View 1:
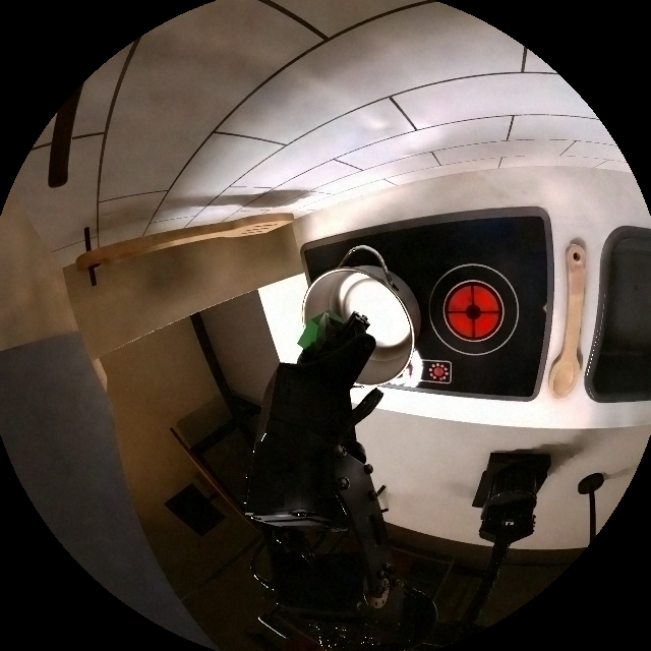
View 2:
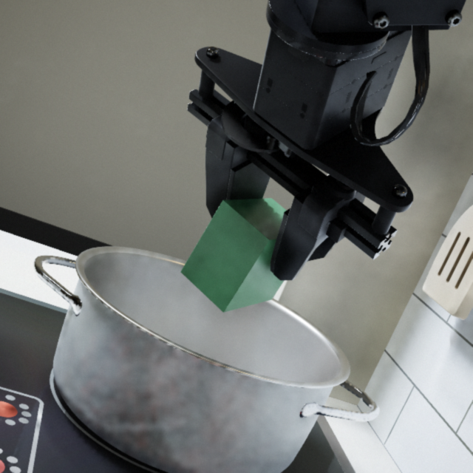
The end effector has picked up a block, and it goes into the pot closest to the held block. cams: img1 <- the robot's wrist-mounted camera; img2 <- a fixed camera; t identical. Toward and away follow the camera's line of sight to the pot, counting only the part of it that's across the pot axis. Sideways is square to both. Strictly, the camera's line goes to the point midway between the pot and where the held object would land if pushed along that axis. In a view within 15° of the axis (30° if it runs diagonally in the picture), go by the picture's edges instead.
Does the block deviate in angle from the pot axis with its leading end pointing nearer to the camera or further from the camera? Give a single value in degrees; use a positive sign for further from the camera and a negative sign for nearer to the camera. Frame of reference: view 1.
13
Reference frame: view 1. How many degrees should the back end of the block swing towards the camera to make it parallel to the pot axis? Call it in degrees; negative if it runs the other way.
-13
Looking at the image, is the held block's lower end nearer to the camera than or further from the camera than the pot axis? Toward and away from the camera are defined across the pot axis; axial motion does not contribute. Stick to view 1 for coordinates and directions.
Further
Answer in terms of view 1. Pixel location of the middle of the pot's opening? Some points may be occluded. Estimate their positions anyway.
[351, 332]
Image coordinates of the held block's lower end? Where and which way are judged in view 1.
[338, 332]
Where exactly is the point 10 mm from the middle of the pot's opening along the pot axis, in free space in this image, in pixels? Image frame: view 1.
[345, 336]
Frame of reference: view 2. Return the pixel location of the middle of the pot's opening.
[216, 308]
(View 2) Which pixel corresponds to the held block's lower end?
[227, 286]
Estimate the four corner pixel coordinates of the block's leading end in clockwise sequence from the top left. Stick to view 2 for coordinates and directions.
[180, 271], [231, 263], [271, 299], [223, 312]
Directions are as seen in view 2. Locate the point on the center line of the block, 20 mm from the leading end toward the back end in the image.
[250, 249]
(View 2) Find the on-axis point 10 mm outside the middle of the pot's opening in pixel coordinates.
[225, 287]
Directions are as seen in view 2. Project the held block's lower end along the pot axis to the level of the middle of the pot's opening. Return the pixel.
[220, 304]
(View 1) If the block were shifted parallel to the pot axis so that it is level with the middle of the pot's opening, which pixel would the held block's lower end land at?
[343, 328]
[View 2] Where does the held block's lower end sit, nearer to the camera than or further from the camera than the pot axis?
Further
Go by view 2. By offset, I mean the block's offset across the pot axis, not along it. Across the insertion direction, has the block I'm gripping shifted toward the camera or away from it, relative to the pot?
It has shifted away from the camera.
